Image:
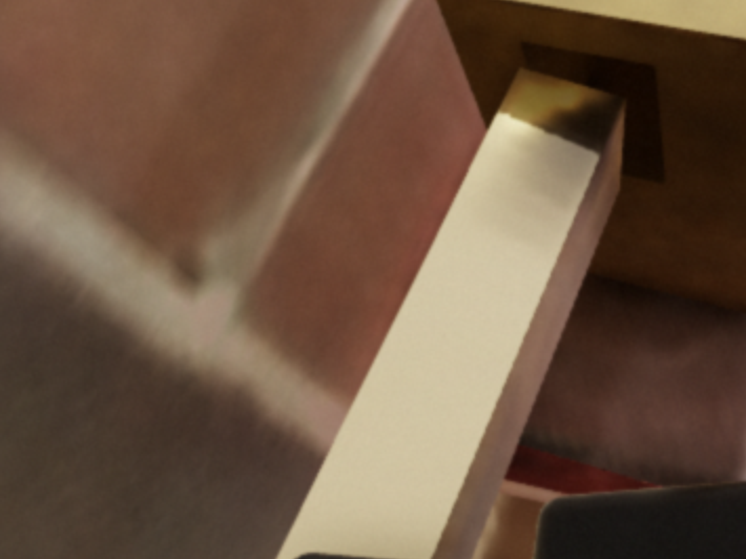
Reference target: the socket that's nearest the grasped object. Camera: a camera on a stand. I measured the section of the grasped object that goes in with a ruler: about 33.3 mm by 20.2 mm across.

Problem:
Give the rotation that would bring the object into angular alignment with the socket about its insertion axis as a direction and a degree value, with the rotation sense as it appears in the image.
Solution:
anticlockwise 7 deg
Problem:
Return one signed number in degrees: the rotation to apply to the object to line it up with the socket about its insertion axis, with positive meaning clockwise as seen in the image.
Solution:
-7
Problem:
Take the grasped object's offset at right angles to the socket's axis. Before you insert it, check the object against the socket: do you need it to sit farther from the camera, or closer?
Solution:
Closer
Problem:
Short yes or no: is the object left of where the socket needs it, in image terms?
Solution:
Yes
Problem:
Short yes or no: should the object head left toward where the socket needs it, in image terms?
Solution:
No
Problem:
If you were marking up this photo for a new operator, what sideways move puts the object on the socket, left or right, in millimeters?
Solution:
Right, 3.3 mm
